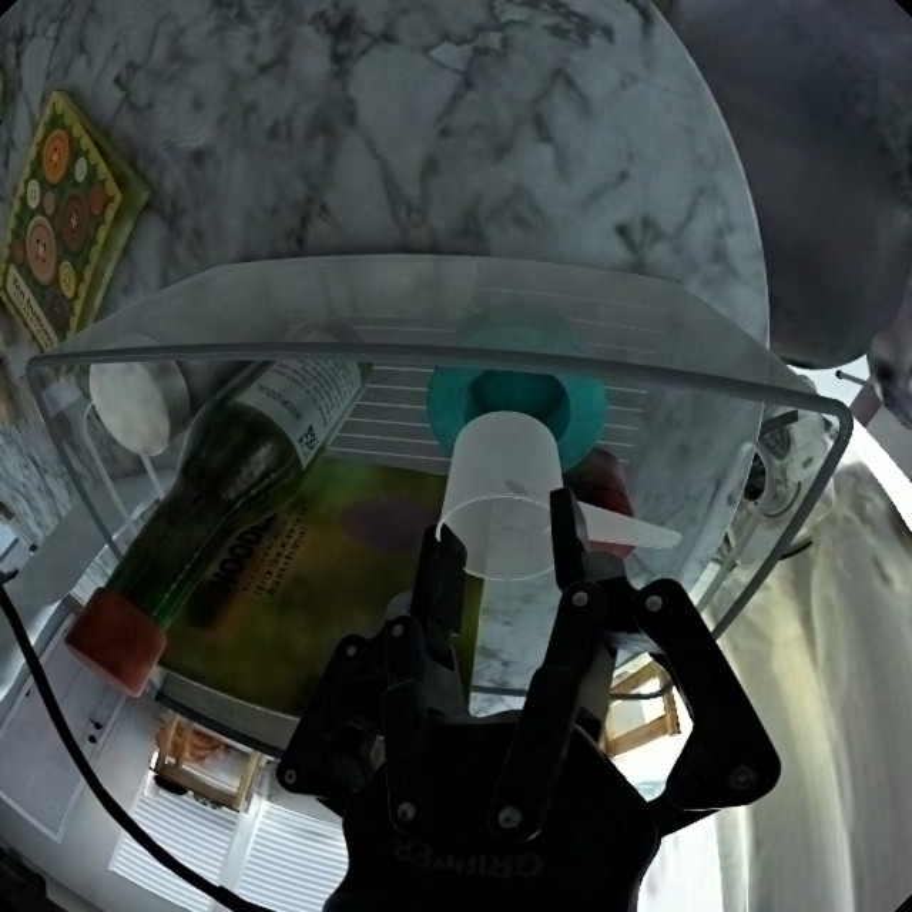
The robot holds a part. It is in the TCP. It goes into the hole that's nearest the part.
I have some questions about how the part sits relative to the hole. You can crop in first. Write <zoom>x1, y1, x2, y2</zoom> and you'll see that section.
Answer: <zoom>390, 350, 700, 660</zoom>
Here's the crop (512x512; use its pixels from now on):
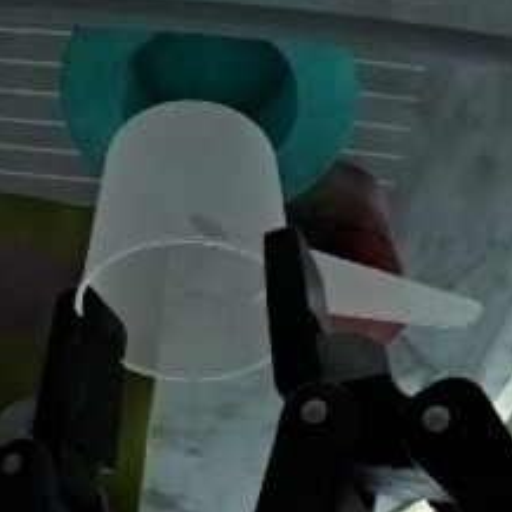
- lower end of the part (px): (191, 169)
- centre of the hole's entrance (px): (208, 103)
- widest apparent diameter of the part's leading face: 169 px
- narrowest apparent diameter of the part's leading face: 132 px
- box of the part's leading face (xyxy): [106, 98, 275, 230]
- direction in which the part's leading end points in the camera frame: [0.11, -0.64, 0.76]
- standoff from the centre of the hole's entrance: 11.5 mm
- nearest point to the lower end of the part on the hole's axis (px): (207, 126)
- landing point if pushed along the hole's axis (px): (193, 144)
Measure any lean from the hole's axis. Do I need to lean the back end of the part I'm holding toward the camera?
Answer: Yes.
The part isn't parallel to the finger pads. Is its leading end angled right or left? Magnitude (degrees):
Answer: 0°
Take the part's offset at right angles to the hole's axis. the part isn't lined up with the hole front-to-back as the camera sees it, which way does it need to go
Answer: forward, toward the camera
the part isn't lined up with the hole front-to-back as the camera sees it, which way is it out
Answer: back, away from the camera
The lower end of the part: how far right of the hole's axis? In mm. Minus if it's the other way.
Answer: -3.4
